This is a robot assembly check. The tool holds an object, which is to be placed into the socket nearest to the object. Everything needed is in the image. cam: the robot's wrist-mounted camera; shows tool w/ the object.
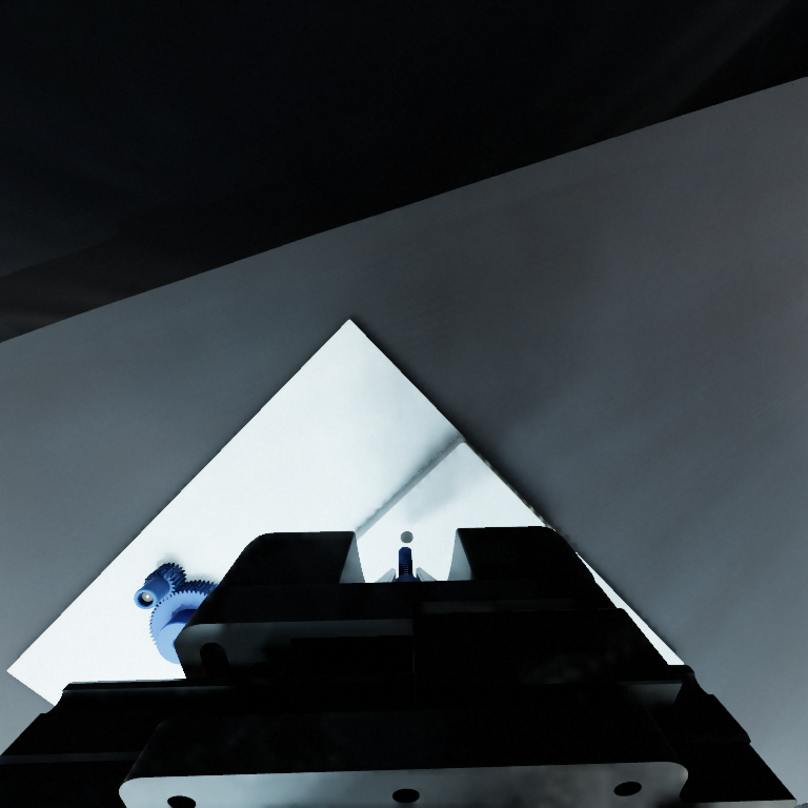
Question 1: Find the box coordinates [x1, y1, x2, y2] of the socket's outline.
[400, 531, 413, 543]

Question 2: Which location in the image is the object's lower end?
(405, 551)

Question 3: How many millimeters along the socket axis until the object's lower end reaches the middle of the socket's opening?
19 mm

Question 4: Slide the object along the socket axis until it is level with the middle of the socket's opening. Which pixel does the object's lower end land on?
(404, 532)

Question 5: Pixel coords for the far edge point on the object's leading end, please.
(405, 556)

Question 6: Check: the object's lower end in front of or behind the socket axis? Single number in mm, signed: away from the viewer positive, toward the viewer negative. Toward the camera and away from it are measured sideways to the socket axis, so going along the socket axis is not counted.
-4

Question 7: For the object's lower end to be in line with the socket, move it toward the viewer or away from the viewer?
Away

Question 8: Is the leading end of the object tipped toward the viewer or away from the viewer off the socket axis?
Toward

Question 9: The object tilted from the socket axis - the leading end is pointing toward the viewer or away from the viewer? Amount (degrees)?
9° toward

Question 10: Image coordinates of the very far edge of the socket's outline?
(407, 543)

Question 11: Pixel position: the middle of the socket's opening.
(406, 537)

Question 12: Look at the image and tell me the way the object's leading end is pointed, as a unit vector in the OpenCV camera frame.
[-0.02, -0.28, 0.96]
